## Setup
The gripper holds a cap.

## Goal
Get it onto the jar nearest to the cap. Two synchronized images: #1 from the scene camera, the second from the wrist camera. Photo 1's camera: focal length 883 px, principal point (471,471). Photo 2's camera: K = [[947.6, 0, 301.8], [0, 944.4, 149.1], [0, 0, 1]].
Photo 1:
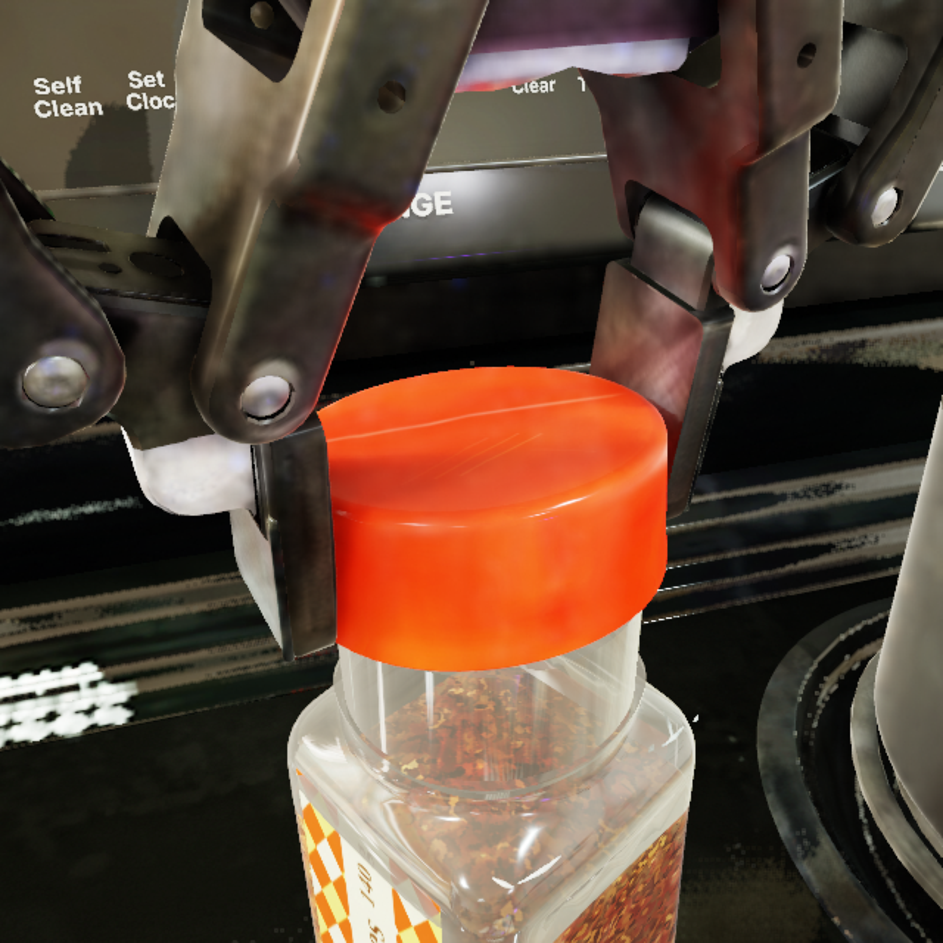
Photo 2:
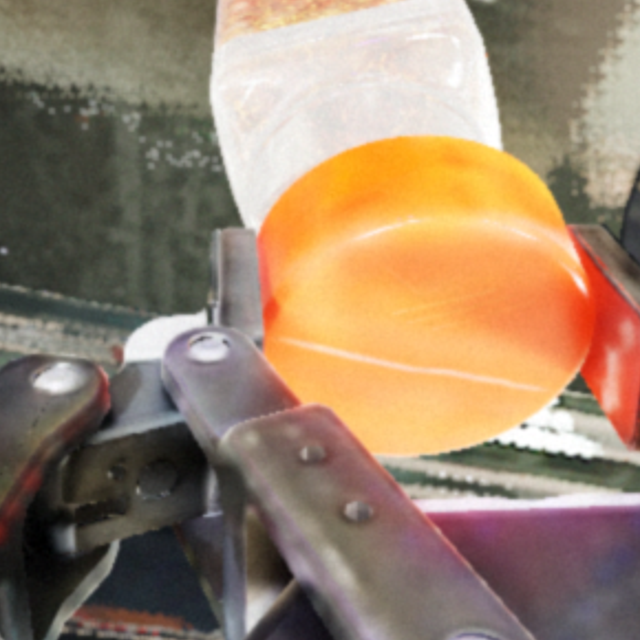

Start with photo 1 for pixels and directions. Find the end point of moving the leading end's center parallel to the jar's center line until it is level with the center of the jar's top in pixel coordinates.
(481,592)
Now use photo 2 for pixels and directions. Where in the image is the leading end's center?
(406,260)
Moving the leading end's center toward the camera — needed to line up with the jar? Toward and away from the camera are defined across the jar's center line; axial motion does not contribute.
no
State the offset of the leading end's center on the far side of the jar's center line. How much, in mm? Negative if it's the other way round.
-3
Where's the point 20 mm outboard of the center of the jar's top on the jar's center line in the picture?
(393,332)
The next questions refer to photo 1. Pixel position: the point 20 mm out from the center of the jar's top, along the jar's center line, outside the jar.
(484,462)
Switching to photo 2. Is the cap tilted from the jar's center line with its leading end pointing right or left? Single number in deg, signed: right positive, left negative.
-1
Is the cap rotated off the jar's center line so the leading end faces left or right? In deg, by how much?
left, 1°
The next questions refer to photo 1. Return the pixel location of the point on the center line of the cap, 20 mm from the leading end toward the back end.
(469,439)
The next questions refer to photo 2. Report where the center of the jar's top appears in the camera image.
(381,258)
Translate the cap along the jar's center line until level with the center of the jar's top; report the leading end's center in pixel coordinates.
(402,239)
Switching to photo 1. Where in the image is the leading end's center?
(480,559)
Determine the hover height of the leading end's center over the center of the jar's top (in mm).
6 mm
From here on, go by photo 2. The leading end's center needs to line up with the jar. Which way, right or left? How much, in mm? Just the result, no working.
left, 4 mm
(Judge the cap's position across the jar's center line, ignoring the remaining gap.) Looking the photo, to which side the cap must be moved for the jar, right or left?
Left
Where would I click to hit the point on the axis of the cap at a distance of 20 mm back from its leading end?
(425,344)
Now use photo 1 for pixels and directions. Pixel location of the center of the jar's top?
(486,572)
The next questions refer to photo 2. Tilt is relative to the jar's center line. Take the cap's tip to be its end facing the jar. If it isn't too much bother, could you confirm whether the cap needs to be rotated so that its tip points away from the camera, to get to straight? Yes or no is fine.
Yes
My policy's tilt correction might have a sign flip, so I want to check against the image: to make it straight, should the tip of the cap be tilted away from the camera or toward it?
The tip should be tilted away from the camera.
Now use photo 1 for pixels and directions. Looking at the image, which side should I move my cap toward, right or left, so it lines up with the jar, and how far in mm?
Right, 1 mm
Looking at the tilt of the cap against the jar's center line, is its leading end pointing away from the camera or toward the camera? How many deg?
toward, 2°
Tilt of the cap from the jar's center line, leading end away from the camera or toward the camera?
toward
